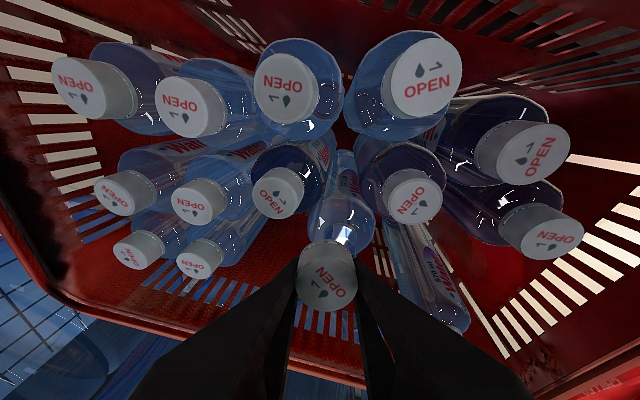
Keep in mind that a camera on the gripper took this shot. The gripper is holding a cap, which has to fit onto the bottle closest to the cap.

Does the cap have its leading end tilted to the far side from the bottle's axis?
yes
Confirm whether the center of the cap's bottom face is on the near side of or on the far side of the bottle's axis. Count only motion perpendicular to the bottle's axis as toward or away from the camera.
near side
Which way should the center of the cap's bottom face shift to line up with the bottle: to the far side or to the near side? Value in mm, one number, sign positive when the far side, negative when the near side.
+12.2
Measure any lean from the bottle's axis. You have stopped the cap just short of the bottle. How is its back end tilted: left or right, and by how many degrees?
Right, 6°
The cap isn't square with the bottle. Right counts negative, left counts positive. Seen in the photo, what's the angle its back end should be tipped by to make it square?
6°
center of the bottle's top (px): (339, 250)
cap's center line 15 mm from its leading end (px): (326, 280)
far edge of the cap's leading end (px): (324, 288)
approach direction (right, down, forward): [0.12, -0.44, 0.89]
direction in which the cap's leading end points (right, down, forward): [0.01, -0.22, 0.98]
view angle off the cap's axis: 31°
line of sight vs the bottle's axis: 41°
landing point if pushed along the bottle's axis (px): (329, 236)
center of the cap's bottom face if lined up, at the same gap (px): (338, 280)
